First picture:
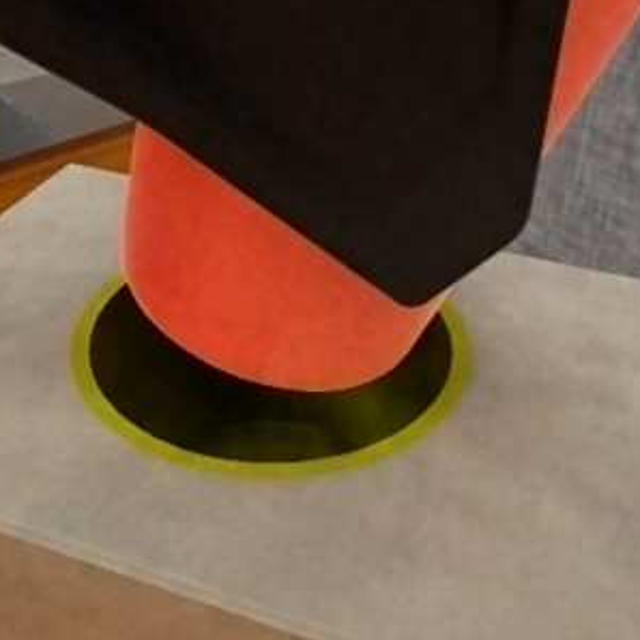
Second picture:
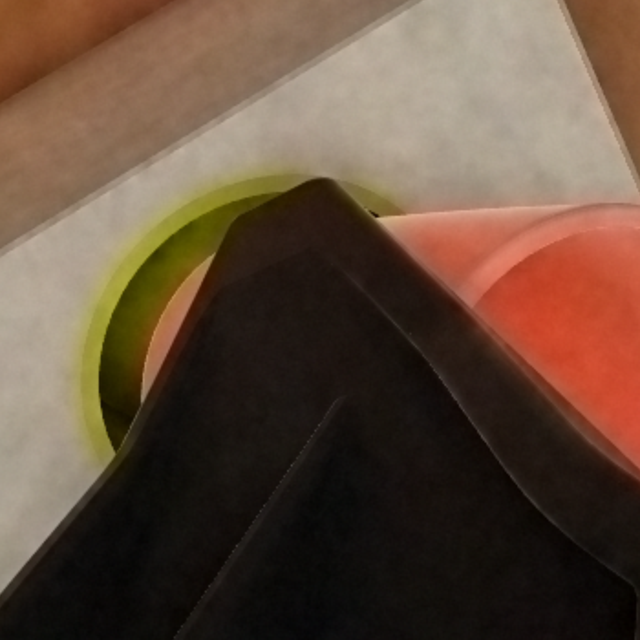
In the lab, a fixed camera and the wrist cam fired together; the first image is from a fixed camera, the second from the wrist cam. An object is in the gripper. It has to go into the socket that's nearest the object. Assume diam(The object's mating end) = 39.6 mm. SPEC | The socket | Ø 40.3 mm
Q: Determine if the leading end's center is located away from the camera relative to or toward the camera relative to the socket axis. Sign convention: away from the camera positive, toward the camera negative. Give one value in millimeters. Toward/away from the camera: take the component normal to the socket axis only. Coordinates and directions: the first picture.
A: 2
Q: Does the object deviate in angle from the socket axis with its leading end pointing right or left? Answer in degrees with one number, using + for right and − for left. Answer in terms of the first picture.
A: -16
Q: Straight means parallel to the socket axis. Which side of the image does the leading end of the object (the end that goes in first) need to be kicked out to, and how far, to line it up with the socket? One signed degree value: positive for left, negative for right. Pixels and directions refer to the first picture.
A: -16°
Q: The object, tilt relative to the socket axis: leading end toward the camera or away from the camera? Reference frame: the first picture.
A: away
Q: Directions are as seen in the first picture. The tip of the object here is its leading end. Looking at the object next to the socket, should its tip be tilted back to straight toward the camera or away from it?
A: Its tip should be tilted back toward the camera.
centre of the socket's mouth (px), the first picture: (270, 332)
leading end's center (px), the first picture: (265, 294)
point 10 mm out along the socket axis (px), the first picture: (272, 256)
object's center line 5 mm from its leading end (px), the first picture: (278, 258)
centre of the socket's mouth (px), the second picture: (278, 369)
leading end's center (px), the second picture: (275, 379)
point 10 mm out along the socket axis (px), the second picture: (308, 403)
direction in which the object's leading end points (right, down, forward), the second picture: [-0.51, -0.07, 0.86]
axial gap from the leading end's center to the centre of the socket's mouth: 4 mm
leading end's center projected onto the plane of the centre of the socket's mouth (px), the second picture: (263, 365)
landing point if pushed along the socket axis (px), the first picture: (265, 323)
